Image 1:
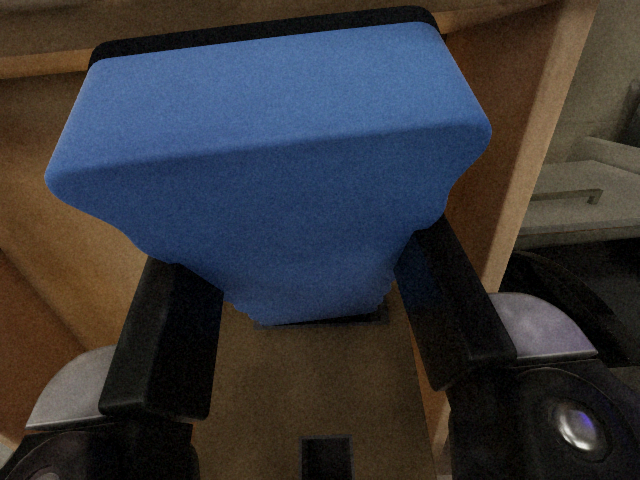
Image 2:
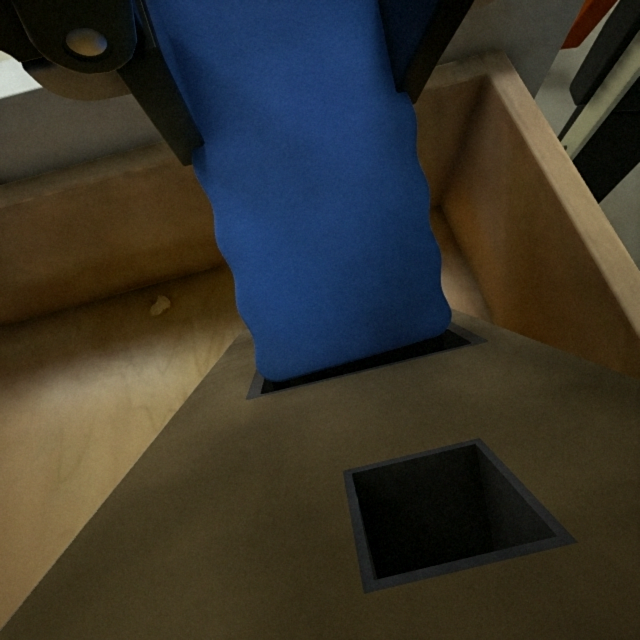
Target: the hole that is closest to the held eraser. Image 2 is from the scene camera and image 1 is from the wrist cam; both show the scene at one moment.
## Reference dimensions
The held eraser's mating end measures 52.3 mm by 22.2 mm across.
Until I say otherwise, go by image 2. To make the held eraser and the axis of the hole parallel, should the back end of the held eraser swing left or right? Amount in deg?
Right, 1.0°
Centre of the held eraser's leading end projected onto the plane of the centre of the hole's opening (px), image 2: (354, 357)
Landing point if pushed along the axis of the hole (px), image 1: (317, 297)

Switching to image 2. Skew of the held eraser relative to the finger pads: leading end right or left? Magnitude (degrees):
Left, 0.8°
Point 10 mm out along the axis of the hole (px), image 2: (351, 321)

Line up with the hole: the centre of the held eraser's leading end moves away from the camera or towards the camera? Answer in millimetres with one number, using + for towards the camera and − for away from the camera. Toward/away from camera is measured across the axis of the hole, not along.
-0.4

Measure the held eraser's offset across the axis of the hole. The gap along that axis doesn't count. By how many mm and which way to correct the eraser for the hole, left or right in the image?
1.5 mm right

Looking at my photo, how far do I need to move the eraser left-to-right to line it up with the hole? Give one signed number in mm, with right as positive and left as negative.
+1.5 mm
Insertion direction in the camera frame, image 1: [0.03, 0.48, 0.88]
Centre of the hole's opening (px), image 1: (320, 296)
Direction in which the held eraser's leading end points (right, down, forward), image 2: [0.25, 0.94, 0.22]
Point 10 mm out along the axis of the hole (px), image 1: (319, 289)
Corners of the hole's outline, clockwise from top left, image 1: (263, 274), (374, 269), (382, 321), (260, 326)
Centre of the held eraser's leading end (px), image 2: (352, 349)

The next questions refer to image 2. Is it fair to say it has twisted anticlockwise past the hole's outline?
Yes
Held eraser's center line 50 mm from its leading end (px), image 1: (306, 254)
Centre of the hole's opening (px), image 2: (359, 355)
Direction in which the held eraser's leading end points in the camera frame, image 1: [0.05, 0.44, 0.90]
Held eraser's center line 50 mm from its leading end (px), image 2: (306, 165)
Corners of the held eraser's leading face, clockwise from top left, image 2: (269, 361), (418, 319), (450, 335), (269, 388)
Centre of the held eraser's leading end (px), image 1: (316, 295)

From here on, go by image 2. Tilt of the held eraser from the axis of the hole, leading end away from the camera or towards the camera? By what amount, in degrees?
Away, 2.6°
